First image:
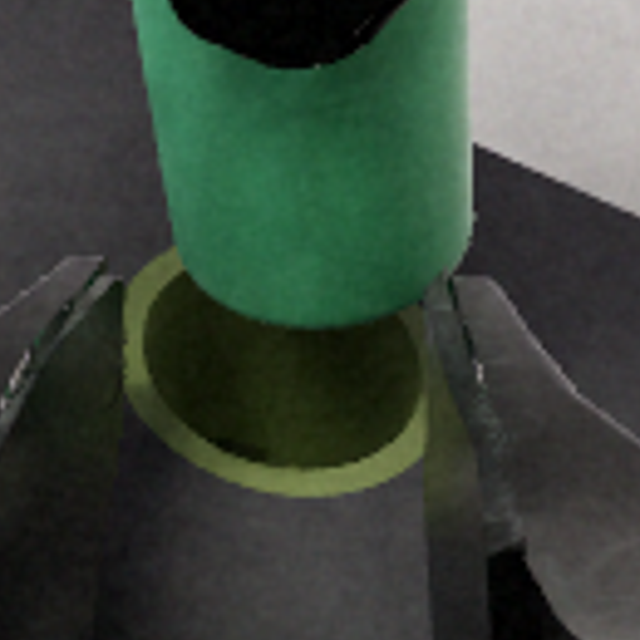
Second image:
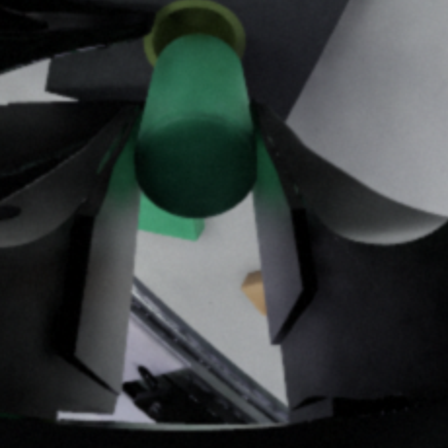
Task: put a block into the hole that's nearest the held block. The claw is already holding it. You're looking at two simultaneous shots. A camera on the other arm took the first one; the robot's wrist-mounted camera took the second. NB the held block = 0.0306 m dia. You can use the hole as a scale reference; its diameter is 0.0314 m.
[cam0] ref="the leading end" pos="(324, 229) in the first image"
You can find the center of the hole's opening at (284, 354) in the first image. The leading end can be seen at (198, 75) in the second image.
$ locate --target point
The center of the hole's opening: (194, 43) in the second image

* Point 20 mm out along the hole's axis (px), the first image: (322, 230)
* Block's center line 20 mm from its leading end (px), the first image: (308, 76)
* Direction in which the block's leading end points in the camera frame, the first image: [0.06, 0.79, 0.62]
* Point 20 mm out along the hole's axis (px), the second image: (193, 77)
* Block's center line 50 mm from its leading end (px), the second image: (196, 145)
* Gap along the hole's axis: 18.8 mm
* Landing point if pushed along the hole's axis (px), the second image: (198, 44)
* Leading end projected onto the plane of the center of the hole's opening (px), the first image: (288, 345)
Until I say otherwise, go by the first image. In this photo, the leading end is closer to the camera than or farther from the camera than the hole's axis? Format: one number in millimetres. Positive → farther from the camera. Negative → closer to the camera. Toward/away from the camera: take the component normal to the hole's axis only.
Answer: 1.5
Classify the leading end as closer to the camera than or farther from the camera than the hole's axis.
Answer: Farther
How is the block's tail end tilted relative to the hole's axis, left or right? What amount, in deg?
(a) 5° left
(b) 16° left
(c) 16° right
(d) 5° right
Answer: b
